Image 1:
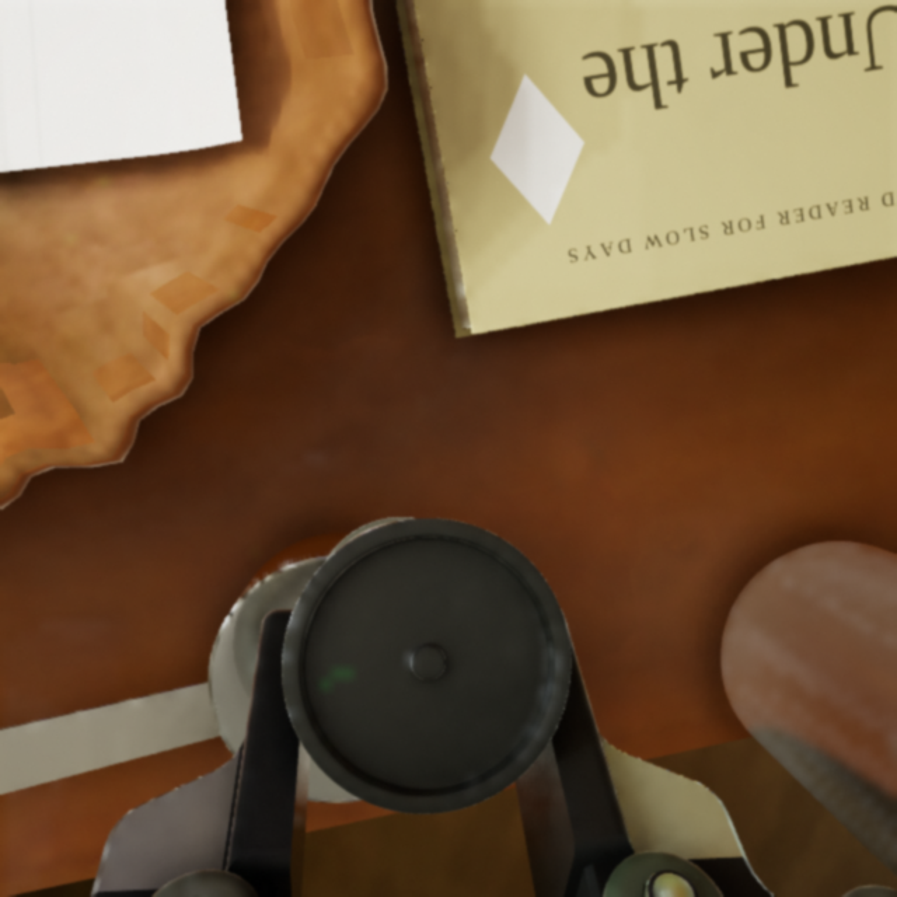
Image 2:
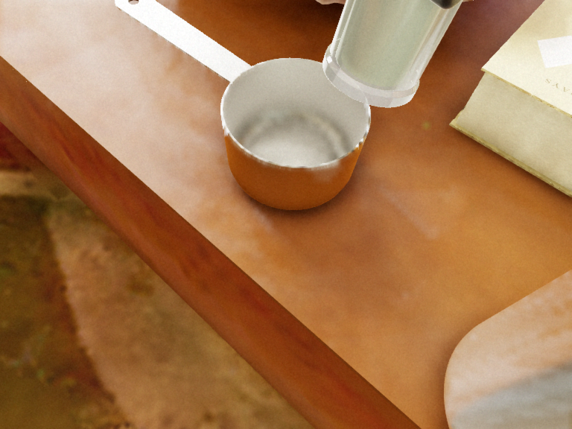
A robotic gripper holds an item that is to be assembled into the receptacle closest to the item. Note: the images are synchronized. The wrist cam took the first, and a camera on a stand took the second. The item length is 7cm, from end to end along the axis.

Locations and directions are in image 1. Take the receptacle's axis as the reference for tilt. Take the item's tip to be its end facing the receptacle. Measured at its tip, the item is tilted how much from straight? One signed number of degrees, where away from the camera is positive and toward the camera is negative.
+12°
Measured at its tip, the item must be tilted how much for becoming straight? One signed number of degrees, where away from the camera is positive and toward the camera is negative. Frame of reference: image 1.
-12°
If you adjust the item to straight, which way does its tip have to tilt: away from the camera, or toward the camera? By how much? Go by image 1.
Toward the camera, 12 degrees
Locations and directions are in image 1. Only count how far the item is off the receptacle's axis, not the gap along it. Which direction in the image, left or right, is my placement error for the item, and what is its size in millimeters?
Right, 12.2 mm
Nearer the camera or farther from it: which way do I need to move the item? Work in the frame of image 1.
Farther from it.
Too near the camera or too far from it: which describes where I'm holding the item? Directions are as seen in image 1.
Too near the camera.
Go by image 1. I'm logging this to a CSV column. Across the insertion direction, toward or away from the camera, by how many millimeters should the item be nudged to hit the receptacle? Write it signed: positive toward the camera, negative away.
-20.6
